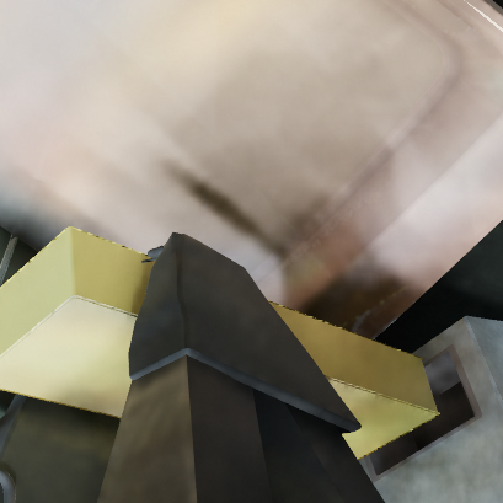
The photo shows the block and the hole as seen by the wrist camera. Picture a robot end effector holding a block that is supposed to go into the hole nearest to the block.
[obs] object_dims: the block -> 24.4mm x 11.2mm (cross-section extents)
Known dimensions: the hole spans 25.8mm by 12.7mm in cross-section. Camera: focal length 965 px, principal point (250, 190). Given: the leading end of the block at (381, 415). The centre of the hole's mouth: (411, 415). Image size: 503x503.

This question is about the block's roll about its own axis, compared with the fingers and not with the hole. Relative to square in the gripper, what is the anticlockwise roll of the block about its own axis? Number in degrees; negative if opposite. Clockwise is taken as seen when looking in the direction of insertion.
1

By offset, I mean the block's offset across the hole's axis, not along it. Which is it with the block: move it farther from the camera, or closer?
Move it closer to the camera, 2.2 mm.

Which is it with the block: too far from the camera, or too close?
Too far from the camera, 2.2 mm.

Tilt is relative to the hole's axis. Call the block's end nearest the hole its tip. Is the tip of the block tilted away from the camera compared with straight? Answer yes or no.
yes

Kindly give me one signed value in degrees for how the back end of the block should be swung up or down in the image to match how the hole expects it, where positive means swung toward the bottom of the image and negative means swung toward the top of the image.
+9°

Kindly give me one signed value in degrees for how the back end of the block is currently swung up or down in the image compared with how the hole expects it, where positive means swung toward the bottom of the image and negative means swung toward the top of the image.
-9°

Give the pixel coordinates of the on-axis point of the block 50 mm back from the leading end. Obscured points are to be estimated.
(170, 351)

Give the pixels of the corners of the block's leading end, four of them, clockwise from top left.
(326, 415), (424, 357), (442, 414), (339, 471)

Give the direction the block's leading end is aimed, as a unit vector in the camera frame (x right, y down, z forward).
[0.72, 0.33, 0.61]

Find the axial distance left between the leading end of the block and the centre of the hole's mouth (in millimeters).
5.8 mm

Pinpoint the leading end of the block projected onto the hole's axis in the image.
(390, 414)

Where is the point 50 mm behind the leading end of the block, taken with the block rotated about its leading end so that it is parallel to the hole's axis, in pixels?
(152, 404)

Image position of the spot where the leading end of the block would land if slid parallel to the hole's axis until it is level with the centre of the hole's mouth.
(402, 416)
